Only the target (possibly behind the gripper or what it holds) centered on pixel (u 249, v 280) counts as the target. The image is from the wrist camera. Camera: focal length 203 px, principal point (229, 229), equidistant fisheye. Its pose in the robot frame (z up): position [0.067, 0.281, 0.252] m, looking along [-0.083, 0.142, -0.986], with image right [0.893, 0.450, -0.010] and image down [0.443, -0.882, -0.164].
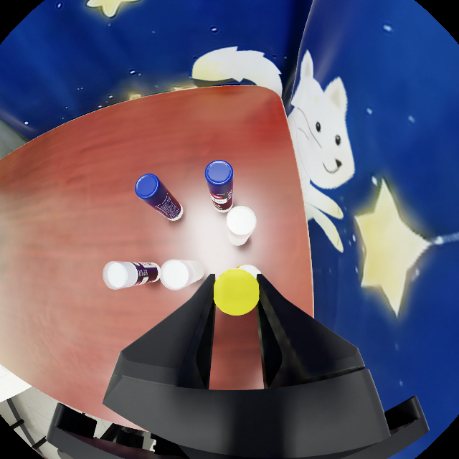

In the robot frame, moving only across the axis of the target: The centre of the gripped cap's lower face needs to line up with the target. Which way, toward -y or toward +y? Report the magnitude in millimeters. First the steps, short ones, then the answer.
Move to the right ≈ 11.6 mm, along [0.89, 0.45, 0.00]
Move toward the bottom of the picture ≈ -2.0 mm, along [0.45, -0.89, 0.00]
y: 11.6 × 0.45 + -2.0 × -0.89 = 7.0 mm
Answer: 7.0 mm +y

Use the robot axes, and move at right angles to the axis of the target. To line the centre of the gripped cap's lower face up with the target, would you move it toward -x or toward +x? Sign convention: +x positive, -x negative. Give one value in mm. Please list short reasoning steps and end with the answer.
Move to the right ≈ 11.6 mm, along [0.89, 0.45, 0.00]
Move toward the bottom of the picture ≈ -2.0 mm, along [0.45, -0.89, 0.00]
x: 11.6 × 0.89 + -2.0 × 0.45 = 9.4 mm
Answer: 9.4

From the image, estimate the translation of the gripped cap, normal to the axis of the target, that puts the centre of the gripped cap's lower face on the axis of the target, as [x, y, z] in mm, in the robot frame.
[9.5, 7.0, 0.0]

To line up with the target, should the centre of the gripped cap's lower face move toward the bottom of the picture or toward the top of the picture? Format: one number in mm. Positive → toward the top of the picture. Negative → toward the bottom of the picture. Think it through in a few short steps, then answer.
Leading end at (235, 287), target at (249, 280)
Gap along the axis ≈ 32.0 mm
Pushed straight on, it lands at (234, 282)
Its miss has a component of 2.5 px toward the bottom of the picture
Scale that way ≈ 1.23 px/mm
Offset = 2.5 / 1.23 = 2.0 mm
Answer: 2.0

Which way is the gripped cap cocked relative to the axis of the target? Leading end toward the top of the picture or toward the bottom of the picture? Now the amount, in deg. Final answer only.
0°

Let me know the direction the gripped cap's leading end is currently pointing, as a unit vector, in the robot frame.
[0.00, 0.00, -1.00]
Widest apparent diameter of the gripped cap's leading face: 39 px
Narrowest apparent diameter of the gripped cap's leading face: 38 px
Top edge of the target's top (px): (249, 266)
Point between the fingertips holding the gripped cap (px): (235, 281)
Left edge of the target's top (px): (235, 280)
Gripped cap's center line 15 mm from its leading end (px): (236, 290)
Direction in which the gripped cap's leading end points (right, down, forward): [0.01, 0.17, 0.99]
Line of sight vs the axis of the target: 7°
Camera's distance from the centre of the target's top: 16.5 cm
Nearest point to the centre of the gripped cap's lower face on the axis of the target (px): (253, 284)
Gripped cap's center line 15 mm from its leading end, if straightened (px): (236, 290)
